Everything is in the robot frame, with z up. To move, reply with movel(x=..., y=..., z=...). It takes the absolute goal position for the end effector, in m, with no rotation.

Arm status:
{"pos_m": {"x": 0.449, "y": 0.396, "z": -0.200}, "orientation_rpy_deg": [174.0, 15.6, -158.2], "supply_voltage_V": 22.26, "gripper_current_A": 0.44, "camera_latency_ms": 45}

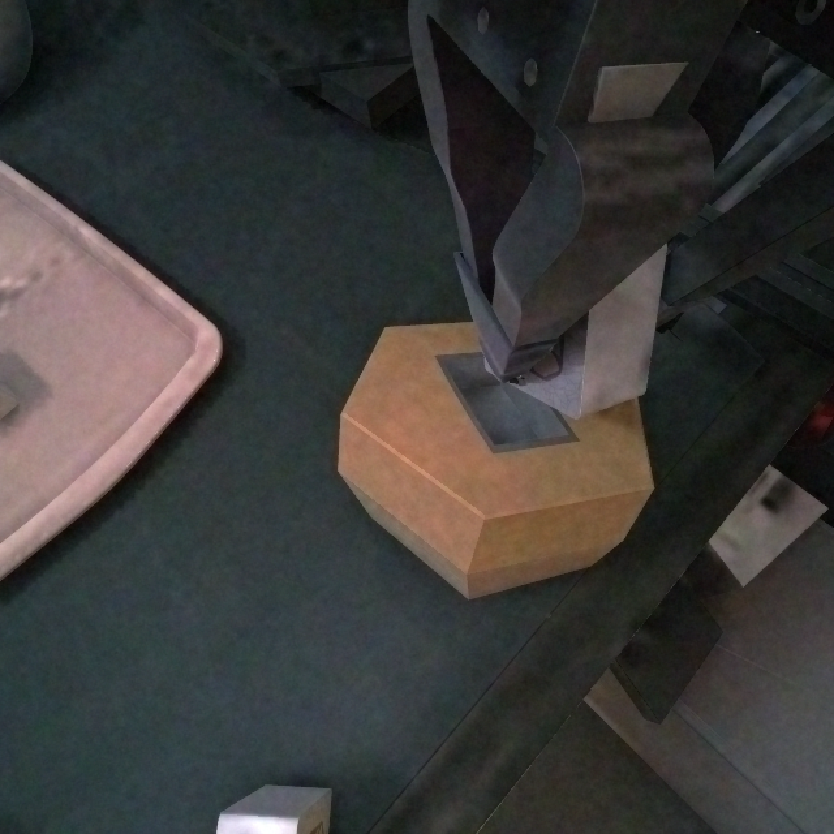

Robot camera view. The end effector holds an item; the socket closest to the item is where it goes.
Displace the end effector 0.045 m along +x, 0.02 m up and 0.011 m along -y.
movel(x=0.494, y=0.385, z=-0.180)
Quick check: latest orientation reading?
[174.0, 15.6, -158.2]
